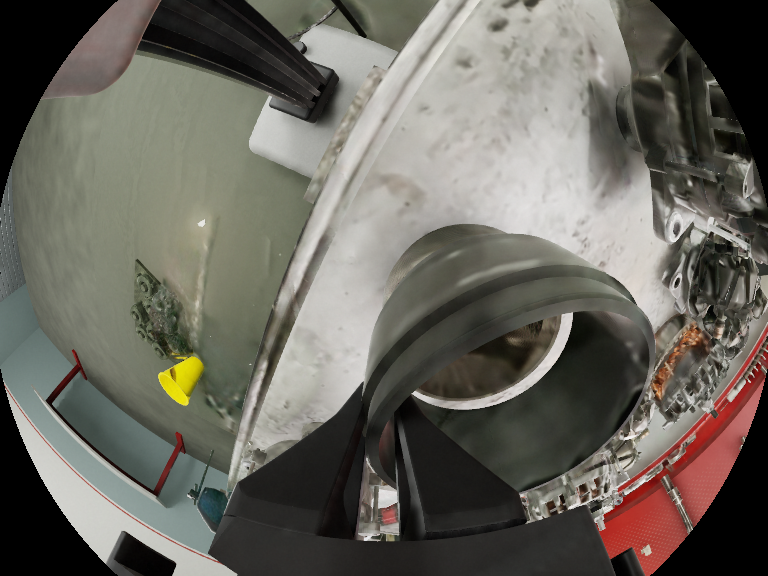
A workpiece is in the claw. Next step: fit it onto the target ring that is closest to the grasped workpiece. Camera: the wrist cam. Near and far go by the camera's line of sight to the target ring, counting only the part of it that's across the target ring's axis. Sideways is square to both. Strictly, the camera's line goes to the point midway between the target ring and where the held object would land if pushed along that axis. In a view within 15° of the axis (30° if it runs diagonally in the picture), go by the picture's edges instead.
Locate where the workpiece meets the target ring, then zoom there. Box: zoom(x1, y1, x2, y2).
zoom(280, 30, 700, 450)
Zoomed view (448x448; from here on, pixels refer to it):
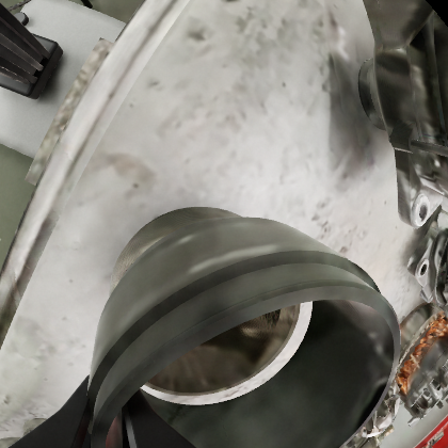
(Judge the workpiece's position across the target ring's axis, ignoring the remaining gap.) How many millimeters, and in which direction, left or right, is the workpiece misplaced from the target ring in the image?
3.5 mm, right
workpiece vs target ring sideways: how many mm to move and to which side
3.5 mm, left
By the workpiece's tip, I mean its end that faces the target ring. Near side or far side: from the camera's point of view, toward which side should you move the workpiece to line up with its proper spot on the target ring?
Far side
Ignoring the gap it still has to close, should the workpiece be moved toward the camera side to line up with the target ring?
No
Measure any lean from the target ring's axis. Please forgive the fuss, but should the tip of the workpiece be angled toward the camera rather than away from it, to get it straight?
Yes
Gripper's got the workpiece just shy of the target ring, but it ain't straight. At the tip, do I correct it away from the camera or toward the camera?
Toward
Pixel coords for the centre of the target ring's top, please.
(213, 333)
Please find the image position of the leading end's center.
(221, 333)
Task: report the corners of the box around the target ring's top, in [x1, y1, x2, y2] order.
[112, 236, 301, 396]
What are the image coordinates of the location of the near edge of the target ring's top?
(175, 249)
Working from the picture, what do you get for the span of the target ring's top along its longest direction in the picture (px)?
197 px
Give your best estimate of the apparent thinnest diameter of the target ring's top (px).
150 px
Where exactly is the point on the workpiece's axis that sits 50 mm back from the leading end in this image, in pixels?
(254, 409)
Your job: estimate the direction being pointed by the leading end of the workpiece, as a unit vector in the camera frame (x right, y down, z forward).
[0.04, -0.40, 0.91]
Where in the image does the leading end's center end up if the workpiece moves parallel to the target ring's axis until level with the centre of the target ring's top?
(213, 316)
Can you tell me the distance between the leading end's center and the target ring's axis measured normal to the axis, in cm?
1.17 cm
